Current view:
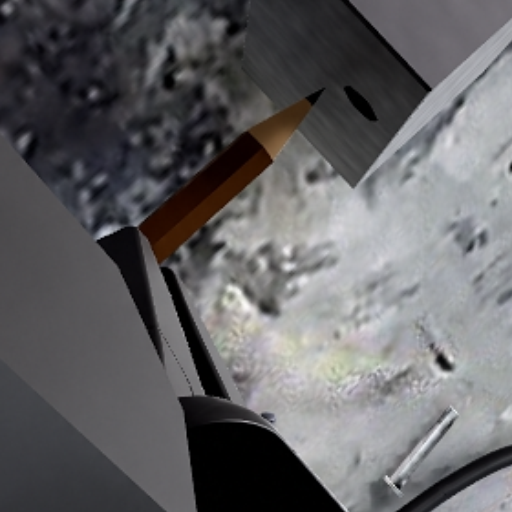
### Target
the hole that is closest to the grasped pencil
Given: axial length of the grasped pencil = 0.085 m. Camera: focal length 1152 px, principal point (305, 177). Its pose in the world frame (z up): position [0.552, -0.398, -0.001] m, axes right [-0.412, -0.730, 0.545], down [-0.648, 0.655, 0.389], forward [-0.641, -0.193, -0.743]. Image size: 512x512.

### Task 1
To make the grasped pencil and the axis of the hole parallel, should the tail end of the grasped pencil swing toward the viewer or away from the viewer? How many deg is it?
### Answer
0 degrees
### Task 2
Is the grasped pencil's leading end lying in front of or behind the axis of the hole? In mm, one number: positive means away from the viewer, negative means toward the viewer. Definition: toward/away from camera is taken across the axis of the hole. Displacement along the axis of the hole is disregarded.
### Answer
+2.8
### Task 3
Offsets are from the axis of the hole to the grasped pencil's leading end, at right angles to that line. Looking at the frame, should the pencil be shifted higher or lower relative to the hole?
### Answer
Lower
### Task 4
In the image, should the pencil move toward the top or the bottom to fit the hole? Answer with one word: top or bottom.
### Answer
bottom
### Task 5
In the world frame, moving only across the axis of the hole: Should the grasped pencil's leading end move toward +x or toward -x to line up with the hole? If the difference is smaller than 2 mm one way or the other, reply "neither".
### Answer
-x
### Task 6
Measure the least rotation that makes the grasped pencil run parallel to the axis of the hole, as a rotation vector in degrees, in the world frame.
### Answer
[0, 0, 0]
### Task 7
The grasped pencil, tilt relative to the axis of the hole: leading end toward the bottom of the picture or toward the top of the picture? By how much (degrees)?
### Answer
0 degrees
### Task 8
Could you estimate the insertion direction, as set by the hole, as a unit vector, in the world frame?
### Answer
[0.00, -1.00, 0.00]
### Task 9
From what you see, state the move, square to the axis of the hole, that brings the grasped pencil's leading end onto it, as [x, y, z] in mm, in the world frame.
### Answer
[-2.8, 0.0, 5.8]
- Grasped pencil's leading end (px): (325, 86)
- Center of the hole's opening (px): (360, 104)
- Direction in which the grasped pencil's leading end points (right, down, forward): [0.73, -0.66, 0.19]
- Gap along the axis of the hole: 1.7 mm
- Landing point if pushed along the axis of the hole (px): (333, 80)
